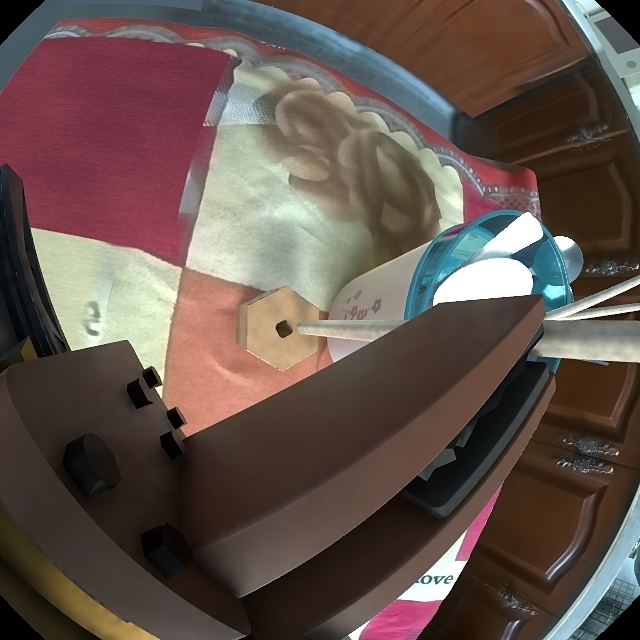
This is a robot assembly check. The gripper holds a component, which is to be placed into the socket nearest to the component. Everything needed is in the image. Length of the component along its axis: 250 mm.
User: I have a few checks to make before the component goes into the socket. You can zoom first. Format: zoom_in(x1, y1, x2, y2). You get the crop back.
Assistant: zoom_in(240, 270, 340, 370)
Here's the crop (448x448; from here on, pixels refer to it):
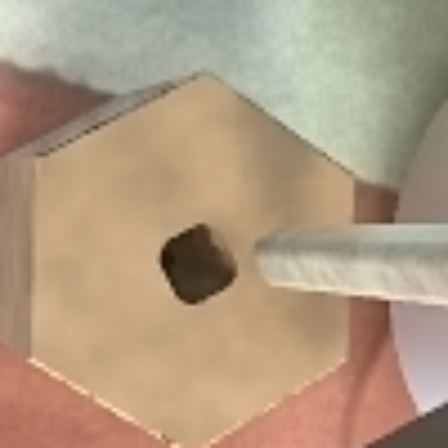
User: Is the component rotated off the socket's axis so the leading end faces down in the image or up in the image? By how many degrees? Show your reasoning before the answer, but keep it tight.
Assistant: Leading end at (279, 255)
30 mm back along its center line: (375, 260)
If it were straight, that would be at (379, 267)
The difference has a component of 6.0 px up in the image
At about 9.29 px/mm, that's 6.0 / 9.29 = 0.6 mm
Its rear end leans asin(0.6 / 30) = 1° that way, so its leading end points down in the image
Answer: down, 1°
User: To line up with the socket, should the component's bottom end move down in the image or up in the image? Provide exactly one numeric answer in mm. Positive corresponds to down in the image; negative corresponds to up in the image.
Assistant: 2.5
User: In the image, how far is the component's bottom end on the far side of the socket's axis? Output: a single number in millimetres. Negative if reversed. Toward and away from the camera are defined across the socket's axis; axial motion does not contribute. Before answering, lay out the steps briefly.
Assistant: Leading end at (279, 255), socket at (198, 264)
Gap along the axis ≈ 6.7 mm
Pushed straight in, it lands at (261, 253)
Its miss has a component of 61.0 px away from the camera
Scale that way ≈ 7.13 px/mm
Offset = 61.0 / 7.13 = 8.6 mm
Answer: 8.6
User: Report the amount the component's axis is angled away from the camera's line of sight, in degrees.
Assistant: 20°
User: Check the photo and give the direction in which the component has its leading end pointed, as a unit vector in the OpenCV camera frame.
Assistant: [-0.40, 0.00, 0.92]
